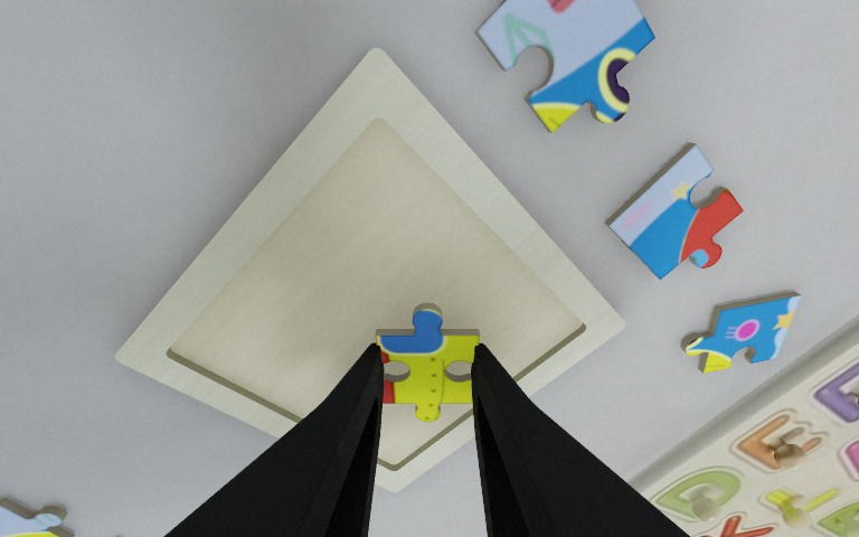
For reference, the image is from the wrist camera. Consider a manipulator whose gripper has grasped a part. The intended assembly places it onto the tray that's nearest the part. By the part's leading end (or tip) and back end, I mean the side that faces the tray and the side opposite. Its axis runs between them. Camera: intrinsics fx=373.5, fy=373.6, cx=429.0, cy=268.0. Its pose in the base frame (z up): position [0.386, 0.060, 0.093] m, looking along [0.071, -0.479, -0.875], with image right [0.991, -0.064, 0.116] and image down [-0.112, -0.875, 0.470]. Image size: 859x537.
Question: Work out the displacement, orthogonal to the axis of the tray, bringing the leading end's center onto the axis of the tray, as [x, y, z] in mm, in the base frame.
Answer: [-10.6, 9.1, 0.0]

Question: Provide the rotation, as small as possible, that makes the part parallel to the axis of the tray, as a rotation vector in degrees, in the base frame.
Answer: [-4, 7, 0]

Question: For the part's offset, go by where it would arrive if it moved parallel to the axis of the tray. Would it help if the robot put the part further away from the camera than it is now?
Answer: No

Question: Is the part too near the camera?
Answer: No

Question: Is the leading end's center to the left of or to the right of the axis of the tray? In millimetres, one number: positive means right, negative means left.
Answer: 10.7

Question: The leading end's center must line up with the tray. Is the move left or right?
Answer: left

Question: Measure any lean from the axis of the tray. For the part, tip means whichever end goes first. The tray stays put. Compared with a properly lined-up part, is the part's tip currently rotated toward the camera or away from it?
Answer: The tip is rotated 4° toward the camera.

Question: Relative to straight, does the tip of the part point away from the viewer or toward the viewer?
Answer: toward

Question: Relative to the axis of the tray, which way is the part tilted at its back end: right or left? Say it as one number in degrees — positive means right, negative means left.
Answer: -7

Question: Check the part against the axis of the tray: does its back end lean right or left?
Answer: left

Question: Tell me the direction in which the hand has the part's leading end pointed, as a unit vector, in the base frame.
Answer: [0.12, 0.06, -0.99]

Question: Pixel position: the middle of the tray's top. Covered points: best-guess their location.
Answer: [388, 335]

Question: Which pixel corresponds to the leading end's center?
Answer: [427, 365]

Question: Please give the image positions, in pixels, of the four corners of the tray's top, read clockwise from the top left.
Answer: [379, 110], [585, 323], [394, 466], [166, 348]

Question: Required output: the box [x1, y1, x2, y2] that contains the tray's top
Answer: [166, 110, 585, 466]

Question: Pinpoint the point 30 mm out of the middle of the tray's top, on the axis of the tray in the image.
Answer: [391, 417]

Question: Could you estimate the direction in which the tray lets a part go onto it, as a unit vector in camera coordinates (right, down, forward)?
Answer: [-0.12, -0.47, 0.87]

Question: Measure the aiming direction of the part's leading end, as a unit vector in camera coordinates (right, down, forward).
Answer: [0.00, -0.53, 0.85]

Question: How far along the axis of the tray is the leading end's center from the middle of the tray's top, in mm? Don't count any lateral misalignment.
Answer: 5.0 mm

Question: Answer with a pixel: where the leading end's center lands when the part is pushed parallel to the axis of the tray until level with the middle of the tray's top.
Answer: [425, 354]
